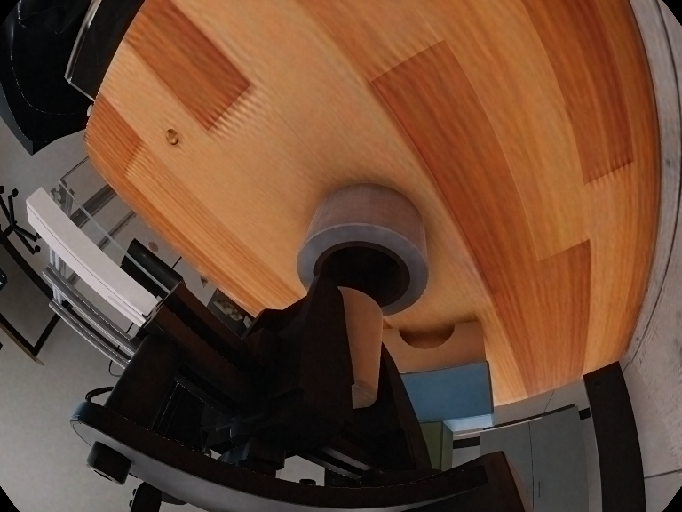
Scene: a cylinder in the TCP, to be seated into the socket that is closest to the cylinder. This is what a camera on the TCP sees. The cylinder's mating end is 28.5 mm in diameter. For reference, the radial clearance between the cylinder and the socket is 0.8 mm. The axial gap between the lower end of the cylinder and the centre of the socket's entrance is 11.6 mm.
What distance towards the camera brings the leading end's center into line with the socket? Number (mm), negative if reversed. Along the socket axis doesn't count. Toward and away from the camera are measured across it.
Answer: +8
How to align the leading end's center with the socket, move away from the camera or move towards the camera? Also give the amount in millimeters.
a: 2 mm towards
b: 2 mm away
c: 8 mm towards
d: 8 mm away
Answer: c
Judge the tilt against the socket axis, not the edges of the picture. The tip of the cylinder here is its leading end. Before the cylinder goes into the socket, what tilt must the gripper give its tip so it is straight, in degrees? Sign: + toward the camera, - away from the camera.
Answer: +5.7°
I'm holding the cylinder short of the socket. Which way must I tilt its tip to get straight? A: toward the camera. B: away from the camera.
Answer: A
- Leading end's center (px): x=342, y=315
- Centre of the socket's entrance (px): x=361, y=279
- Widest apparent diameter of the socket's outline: 84 px
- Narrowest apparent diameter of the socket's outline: 58 px
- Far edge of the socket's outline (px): x=356, y=304
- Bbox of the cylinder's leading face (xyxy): [303, 285, 383, 339]
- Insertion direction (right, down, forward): [0.16, -0.67, 0.73]
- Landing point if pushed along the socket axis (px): x=347, y=290
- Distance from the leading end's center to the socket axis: 9 mm
